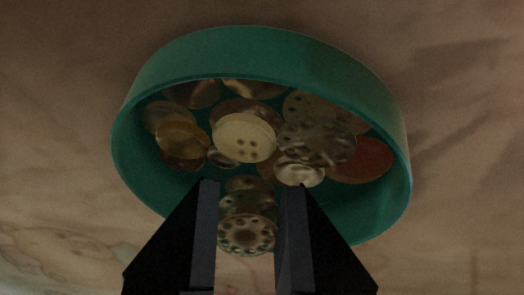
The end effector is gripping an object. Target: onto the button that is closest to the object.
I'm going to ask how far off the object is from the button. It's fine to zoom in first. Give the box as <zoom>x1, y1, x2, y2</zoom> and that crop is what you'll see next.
<zoom>210, 170, 320, 280</zoom>
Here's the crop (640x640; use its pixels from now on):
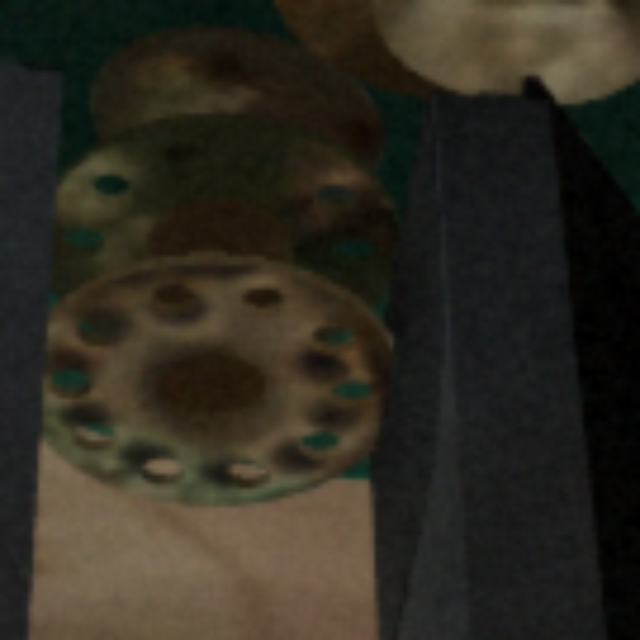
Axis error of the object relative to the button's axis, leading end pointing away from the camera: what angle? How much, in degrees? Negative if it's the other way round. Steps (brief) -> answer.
If it were straight, the object would be seen about 59° from end-on
It's seen about 47° from end-on
Its tail end leans 59 - 47 = 12° towards the camera, so its leading end points away from the camera
Answer: 12
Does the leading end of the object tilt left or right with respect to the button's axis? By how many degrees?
8 deg left
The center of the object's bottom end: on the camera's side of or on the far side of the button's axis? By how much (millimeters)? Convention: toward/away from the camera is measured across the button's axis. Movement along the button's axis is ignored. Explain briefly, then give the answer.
Leading end at (219, 237), button at (234, 140)
Gap along the axis ≈ 7.9 mm
Pushed straight on, it lands at (242, 124)
Its miss has a component of 17.4 px towards the camera
Scale that way ≈ 9.23 px/mm
Offset = 17.4 / 9.23 = 1.9 mm
Answer: 1.9 mm to the camera's side
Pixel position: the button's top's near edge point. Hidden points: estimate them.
(251, 56)
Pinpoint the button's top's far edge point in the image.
(218, 218)
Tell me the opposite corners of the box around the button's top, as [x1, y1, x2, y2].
[86, 51, 380, 223]
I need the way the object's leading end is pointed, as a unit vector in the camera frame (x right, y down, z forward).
[-0.02, -0.64, 0.77]
